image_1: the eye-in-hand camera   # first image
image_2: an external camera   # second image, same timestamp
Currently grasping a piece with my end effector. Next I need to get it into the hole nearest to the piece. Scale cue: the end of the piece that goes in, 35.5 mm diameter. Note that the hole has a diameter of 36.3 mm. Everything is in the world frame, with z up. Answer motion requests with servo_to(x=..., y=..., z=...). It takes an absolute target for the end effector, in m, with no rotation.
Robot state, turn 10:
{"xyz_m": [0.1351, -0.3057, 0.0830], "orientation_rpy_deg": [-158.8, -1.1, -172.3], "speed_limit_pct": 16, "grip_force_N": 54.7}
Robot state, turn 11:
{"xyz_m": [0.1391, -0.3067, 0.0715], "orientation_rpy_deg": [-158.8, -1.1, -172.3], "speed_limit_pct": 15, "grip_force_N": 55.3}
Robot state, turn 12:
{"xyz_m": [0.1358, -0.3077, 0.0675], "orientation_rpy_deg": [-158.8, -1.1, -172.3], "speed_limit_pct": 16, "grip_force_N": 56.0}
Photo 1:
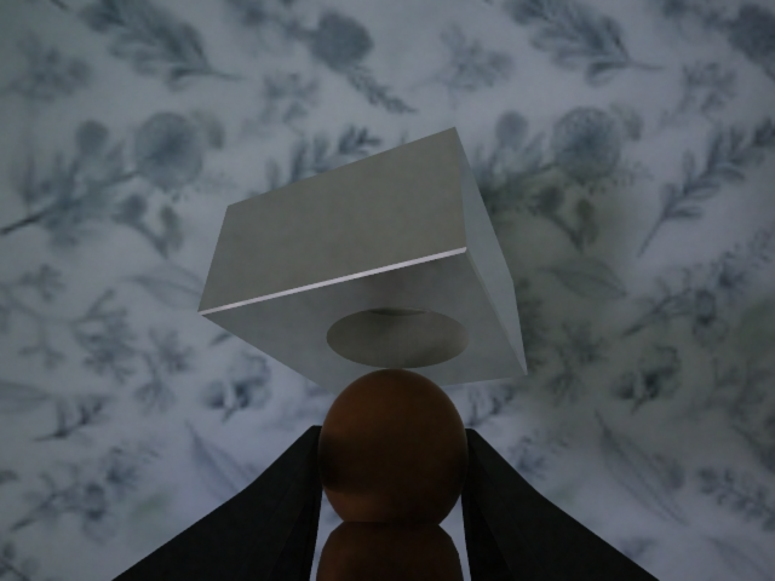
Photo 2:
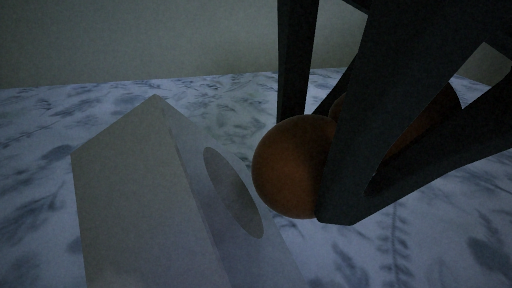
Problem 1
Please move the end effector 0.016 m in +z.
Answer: servo_to(x=0.1358, y=-0.3077, z=0.0835)
